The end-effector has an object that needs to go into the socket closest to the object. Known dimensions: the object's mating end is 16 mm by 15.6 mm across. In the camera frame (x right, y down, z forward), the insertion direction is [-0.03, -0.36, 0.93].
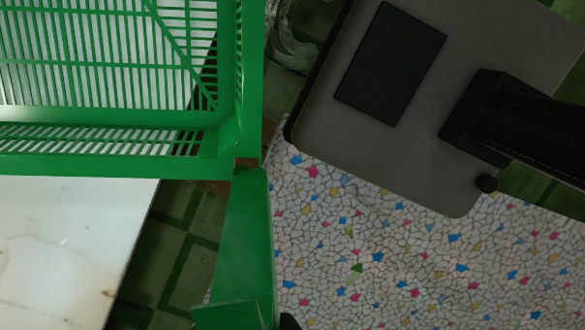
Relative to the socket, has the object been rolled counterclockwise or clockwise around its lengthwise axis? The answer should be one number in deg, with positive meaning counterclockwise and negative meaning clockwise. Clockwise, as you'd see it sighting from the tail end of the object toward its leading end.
11
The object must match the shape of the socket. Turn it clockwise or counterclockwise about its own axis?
Clockwise
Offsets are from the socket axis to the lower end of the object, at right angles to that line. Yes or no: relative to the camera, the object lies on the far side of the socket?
Yes
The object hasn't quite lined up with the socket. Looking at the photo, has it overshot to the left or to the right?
It has overshot to the right.
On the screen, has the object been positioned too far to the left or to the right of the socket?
It has been positioned too far to the right.
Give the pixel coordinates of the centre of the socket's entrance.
[246, 170]
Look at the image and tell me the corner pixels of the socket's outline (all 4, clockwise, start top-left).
[232, 157], [259, 157], [258, 182], [232, 182]
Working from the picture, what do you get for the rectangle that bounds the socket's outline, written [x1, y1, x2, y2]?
[232, 157, 259, 182]
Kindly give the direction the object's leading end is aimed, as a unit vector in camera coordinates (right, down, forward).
[-0.03, -0.36, 0.93]
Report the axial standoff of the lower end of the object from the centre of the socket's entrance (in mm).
4.8
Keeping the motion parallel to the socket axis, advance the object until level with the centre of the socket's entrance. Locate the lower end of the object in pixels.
[252, 178]
